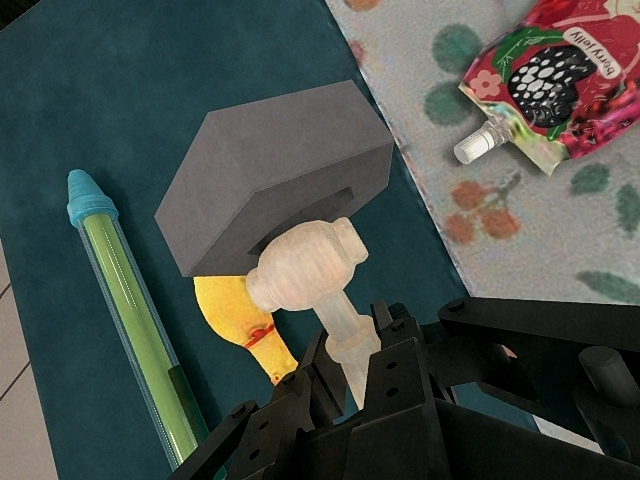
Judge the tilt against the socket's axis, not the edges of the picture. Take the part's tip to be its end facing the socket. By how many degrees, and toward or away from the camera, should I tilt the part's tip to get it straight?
21.4 degrees, away from the camera.
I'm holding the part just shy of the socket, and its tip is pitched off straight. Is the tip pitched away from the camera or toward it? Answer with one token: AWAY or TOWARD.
TOWARD
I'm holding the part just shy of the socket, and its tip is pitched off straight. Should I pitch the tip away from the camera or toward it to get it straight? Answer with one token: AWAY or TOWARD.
AWAY
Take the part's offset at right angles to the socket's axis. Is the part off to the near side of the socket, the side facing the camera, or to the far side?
near
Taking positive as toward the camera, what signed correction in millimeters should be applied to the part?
-13.1 mm
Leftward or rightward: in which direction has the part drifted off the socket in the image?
Leftward
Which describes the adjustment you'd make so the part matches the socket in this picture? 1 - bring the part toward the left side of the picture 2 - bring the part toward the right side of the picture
2
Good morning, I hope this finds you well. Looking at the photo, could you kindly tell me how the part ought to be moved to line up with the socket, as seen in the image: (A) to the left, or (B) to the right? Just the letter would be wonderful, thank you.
B
